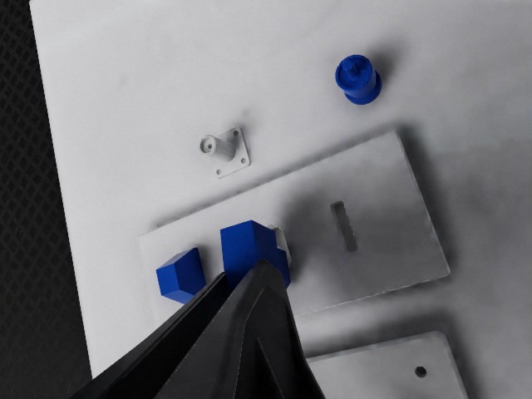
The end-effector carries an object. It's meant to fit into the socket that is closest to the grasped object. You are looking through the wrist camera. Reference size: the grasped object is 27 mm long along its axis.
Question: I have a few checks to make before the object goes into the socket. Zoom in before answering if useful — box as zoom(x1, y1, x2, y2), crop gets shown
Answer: zoom(190, 180, 340, 330)
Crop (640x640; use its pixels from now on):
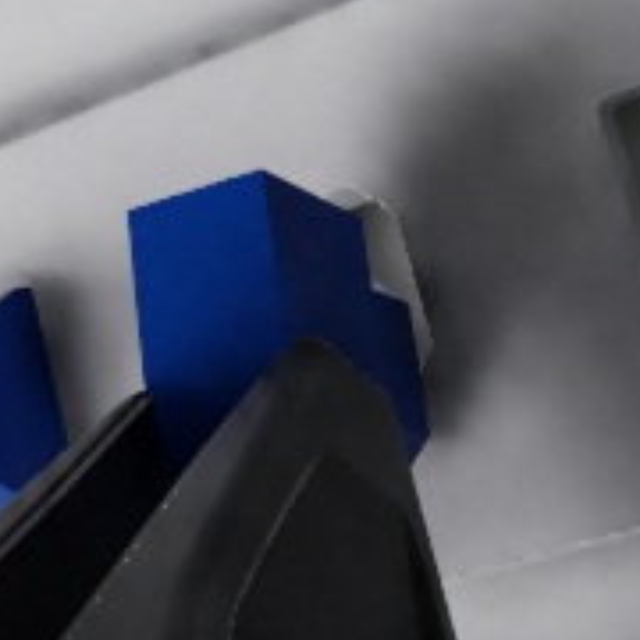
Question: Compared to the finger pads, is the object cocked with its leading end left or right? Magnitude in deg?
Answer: Right, 1°
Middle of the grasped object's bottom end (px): (374, 380)
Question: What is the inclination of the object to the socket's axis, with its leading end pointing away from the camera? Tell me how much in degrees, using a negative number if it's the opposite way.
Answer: -1
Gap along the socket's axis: 2 mm
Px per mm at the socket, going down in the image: 11.8
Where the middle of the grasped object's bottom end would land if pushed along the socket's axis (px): (386, 379)
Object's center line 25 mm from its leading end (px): (221, 332)
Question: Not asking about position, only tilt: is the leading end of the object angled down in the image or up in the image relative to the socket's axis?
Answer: Down
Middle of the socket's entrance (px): (361, 295)
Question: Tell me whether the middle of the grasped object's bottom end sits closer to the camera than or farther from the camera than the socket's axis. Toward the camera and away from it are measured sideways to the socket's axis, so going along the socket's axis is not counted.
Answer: Closer
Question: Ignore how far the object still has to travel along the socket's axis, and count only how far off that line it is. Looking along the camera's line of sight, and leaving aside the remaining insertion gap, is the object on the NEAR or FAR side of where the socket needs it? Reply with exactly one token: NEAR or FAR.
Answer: NEAR
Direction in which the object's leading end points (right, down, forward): [0.46, 0.28, 0.84]
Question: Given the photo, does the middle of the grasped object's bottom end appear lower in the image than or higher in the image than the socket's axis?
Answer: Lower
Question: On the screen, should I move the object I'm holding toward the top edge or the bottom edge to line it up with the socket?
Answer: top
